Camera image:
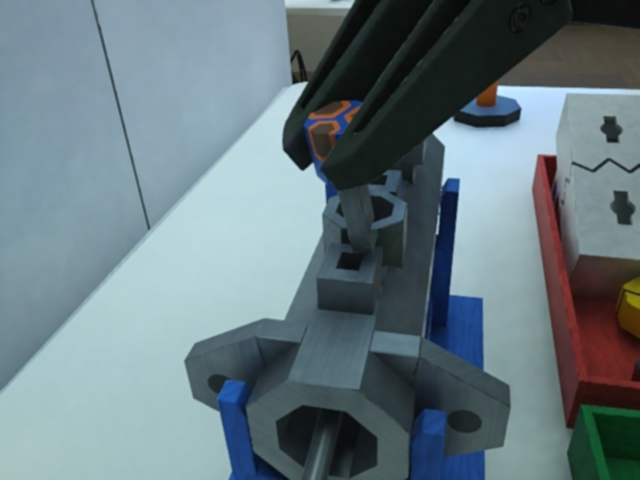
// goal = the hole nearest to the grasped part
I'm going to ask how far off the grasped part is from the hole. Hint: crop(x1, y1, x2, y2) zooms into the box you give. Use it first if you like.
crop(270, 140, 430, 300)
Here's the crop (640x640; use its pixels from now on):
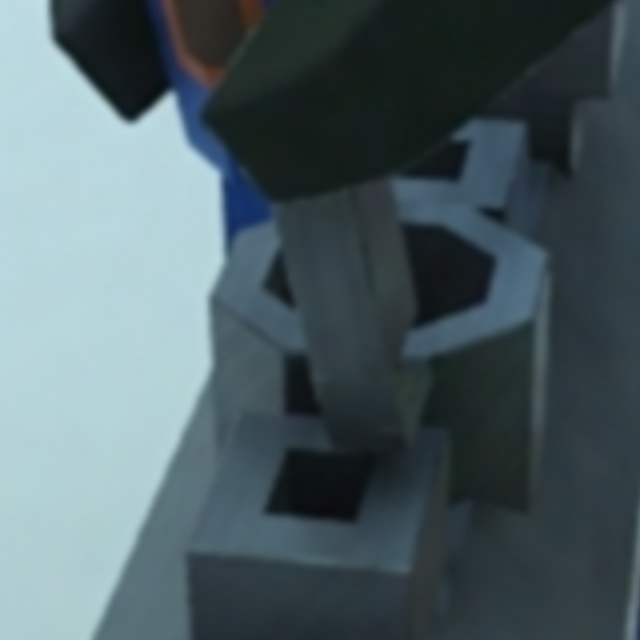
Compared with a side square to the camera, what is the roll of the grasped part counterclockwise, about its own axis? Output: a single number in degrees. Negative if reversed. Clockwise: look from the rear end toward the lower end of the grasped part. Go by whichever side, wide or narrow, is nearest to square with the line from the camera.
-22
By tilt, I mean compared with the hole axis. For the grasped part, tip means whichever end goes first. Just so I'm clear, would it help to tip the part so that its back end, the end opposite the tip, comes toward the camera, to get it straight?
No
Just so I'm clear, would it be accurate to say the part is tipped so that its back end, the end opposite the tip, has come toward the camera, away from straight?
Yes
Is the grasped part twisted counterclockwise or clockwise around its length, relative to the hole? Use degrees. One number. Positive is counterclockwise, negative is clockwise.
-5
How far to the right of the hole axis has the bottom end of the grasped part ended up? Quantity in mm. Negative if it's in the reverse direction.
4.5
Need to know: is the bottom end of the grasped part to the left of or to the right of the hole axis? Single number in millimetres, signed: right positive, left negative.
4.5
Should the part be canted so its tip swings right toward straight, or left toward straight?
Left
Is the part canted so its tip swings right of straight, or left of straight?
Right
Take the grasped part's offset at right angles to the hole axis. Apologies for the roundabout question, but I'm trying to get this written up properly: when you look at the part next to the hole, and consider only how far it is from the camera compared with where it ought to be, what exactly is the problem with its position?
It's too far from the camera
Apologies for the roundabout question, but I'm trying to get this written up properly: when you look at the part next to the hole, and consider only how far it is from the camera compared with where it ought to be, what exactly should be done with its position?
Move it closer to the camera
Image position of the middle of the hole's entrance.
(320, 484)
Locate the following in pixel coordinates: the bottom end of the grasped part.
(381, 416)
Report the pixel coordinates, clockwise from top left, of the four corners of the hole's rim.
(286, 447), (377, 455), (356, 524), (261, 515)
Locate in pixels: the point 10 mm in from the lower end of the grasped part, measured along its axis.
(358, 310)
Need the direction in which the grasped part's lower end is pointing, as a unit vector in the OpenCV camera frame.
[0.22, 0.75, 0.62]
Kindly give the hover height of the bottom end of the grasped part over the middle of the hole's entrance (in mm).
1.7
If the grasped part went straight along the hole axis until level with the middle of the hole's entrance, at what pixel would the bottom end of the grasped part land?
(381, 435)
